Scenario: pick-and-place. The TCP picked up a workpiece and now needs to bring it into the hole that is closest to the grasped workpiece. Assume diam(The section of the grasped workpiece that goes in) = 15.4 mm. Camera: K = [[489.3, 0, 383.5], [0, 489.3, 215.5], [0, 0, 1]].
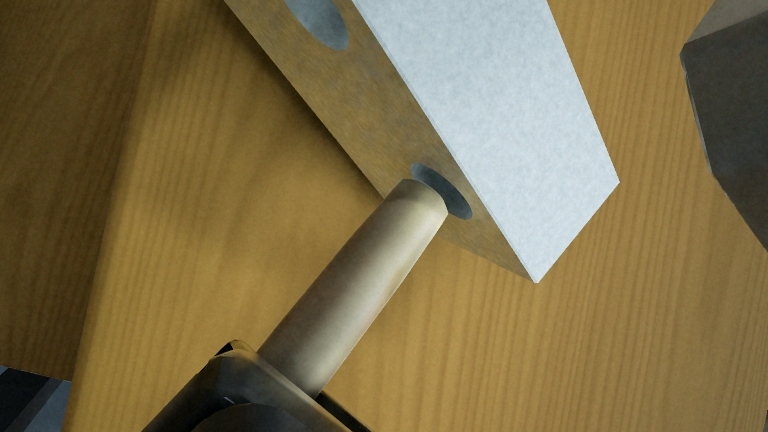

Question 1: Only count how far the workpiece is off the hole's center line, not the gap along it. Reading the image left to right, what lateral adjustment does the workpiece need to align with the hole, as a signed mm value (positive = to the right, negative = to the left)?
+2 mm
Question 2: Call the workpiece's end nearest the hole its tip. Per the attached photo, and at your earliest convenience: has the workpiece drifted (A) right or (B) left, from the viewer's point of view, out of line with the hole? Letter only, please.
B
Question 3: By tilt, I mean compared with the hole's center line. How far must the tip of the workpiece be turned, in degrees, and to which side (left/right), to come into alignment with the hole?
4 degrees, right
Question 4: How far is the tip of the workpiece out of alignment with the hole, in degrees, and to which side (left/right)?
4 degrees, left
